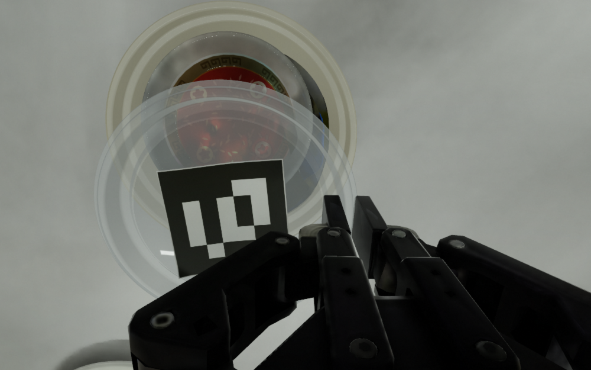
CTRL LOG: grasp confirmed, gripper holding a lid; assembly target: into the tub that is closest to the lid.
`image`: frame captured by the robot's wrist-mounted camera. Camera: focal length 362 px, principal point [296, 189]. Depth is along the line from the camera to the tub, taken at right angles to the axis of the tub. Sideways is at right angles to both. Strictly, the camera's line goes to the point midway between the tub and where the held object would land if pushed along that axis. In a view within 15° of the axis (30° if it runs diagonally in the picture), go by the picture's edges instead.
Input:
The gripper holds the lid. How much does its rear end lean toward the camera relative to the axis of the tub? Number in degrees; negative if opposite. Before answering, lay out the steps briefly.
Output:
Leading end at [230, 209]
10 mm back along its center line: [227, 218]
If it were straight, that would be at [227, 217]
The difference has a component of 0.4 px away from the camera
At about 2.0 px/mm, that's 0.4 / 2.0 = 0.2 mm
Its rear end leans asin(0.2 / 10) = 1° that way, so its leading end points toward the camera
So: -1
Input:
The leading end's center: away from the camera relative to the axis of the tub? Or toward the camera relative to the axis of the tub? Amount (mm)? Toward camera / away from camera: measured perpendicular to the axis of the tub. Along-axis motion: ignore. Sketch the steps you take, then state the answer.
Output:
Leading end at [230, 209], tub at [233, 140]
Gap along the axis ≈ 2.6 mm
Pushed straight in, it lands at [231, 207]
Its miss has a component of 62.7 px away from the camera
Scale that way ≈ 1.99 px/mm
Offset = 62.7 / 1.99 = 31.5 mm
So: 31.5 mm away
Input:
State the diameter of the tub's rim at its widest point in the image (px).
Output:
244
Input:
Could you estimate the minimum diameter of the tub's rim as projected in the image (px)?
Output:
230
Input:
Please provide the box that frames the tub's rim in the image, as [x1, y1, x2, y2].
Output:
[112, 10, 350, 245]
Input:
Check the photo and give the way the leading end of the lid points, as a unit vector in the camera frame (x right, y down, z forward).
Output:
[-0.04, -0.36, 0.93]
